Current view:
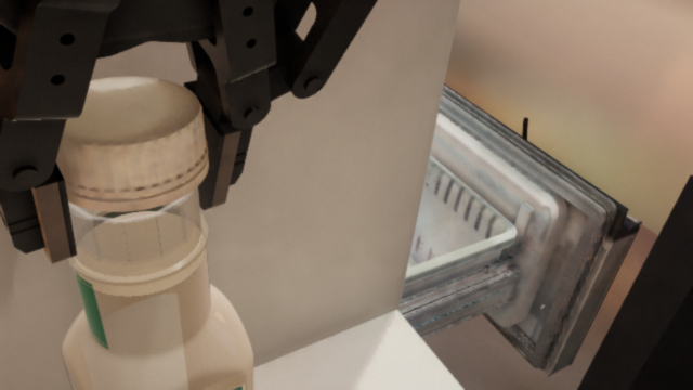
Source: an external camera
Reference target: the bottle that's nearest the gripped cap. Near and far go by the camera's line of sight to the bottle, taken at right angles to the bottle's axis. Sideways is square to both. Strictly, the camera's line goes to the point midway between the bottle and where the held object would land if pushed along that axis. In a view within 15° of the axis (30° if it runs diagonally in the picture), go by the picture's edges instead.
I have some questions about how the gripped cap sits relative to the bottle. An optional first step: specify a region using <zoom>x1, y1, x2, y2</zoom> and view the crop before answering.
<zoom>0, 20, 280, 300</zoom>
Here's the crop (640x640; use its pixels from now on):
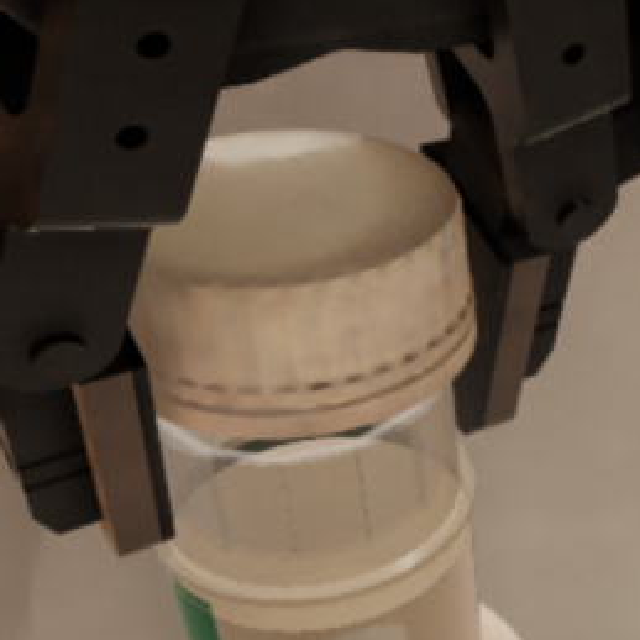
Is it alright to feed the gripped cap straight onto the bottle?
Not yet. Move the gripped cap 1.6 mm left and 4.9 mm farther from the camera. Then push it straight on.
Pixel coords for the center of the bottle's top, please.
(295, 373)
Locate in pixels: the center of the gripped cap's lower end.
(303, 339)
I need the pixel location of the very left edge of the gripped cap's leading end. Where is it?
(118, 364)
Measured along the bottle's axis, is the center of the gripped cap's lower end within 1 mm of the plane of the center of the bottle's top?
no
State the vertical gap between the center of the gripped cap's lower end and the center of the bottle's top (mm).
8.2
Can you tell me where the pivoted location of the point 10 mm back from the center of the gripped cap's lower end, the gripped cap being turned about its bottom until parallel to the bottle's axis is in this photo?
(292, 268)
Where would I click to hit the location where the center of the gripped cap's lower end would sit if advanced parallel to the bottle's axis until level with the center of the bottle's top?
(312, 393)
